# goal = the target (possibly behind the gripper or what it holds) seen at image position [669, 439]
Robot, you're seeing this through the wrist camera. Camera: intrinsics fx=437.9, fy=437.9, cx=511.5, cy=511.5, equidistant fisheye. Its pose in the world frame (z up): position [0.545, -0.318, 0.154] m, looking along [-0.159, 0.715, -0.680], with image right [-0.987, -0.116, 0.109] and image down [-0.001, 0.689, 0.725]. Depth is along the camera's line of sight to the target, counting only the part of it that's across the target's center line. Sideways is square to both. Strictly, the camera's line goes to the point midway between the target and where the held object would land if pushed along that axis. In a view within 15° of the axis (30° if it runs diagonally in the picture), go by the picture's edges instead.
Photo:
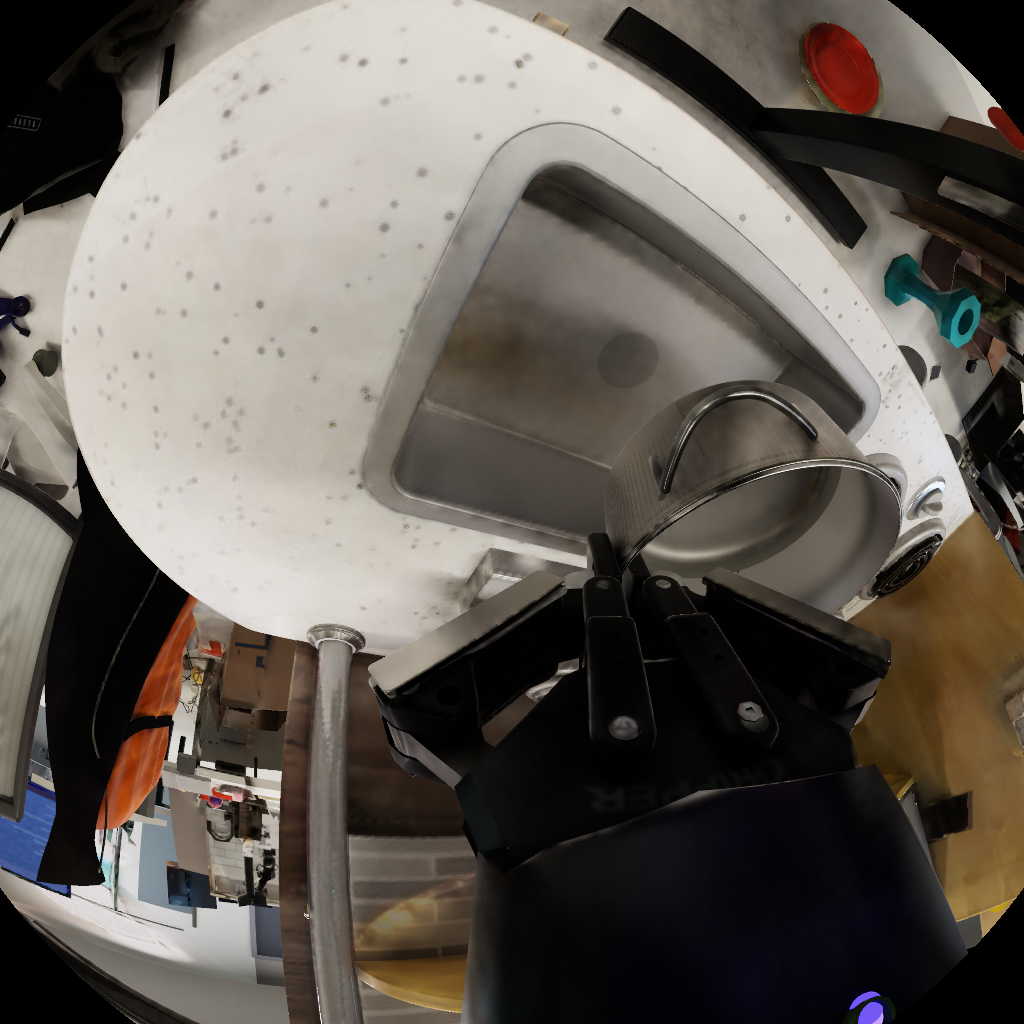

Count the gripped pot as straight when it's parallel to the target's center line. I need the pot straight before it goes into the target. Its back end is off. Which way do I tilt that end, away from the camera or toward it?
Away from the camera.
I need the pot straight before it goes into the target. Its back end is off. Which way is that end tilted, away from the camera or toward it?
Toward the camera.
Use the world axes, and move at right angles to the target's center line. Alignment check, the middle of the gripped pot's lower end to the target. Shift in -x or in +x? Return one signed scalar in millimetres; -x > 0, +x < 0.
-24.0
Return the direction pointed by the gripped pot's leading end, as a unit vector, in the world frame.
[-0.13, -0.01, -0.99]
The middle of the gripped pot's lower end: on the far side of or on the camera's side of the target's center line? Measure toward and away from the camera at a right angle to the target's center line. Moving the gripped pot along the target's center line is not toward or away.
Far side
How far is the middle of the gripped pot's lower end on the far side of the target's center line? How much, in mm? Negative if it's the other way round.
+21.7
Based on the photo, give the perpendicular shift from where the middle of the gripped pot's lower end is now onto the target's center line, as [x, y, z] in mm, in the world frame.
[24.0, -6.3, 0.0]
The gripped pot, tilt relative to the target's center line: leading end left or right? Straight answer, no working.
Right
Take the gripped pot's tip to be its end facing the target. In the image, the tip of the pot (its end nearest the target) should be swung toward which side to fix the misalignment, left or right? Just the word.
left
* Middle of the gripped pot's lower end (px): [721, 478]
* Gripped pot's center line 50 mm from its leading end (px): [755, 562]
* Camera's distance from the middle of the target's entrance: 21.4 cm
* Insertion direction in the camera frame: [-0.11, -0.72, 0.68]
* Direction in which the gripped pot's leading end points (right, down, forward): [0.02, -0.72, 0.69]
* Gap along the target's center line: 19.8 mm
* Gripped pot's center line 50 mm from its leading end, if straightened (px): [768, 561]
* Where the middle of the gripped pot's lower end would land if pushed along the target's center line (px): [705, 452]
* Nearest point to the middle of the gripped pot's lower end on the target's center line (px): [685, 466]
